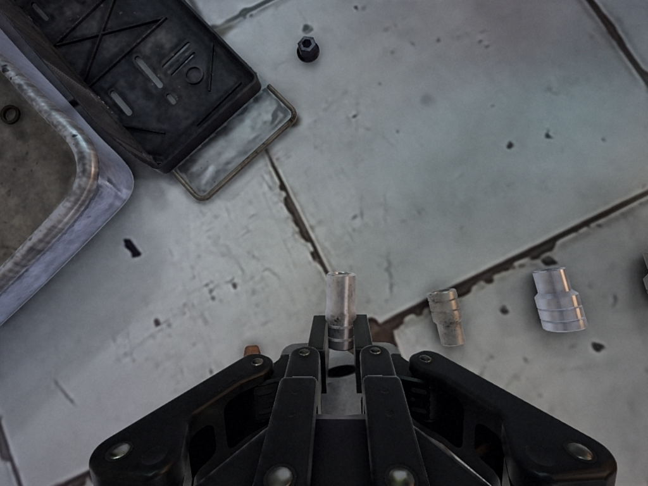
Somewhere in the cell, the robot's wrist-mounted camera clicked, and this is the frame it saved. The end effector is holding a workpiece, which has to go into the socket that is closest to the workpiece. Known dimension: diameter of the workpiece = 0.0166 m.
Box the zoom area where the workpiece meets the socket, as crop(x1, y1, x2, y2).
crop(270, 240, 430, 400)
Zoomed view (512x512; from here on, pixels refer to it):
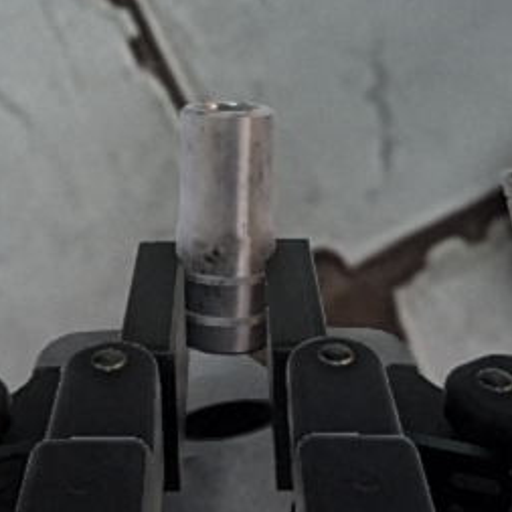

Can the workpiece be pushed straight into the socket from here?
Not yet. Tilt the workpiece's rear end 10° left and 8° away from the camera, pivoting on its leading end. Move the workpiece 2.0 mm left and 1.6 mm away from the camera. Then guide it straight in.

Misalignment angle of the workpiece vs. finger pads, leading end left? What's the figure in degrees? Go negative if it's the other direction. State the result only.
2
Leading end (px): [224, 338]
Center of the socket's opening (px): [226, 419]
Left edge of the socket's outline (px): [176, 427]
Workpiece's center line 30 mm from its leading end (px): [226, 160]
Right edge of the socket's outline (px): [277, 410]
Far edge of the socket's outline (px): [224, 403]
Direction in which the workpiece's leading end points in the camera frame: [-0.01, 1.00, 0.02]
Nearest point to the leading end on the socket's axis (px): [212, 338]
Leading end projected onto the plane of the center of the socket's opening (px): [238, 419]
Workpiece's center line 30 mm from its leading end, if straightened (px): [194, 160]
